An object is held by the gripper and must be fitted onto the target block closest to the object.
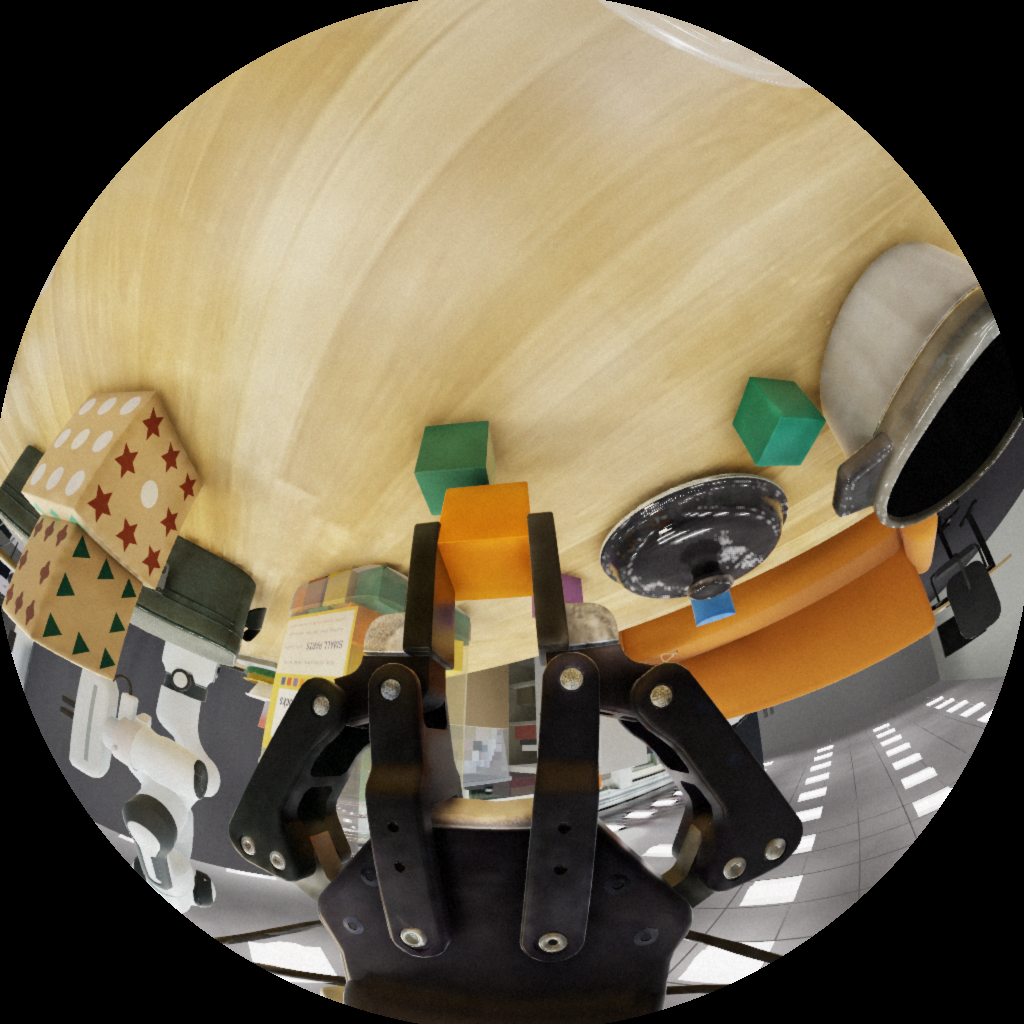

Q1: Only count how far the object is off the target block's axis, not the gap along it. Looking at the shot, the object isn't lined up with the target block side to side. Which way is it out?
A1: Right

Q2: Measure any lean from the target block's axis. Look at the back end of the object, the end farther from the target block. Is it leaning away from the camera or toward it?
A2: Toward it

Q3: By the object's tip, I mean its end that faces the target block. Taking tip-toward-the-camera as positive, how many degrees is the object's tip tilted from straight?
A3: -14 degrees

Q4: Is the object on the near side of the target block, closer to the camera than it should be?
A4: Yes

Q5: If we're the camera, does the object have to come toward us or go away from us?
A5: away from us
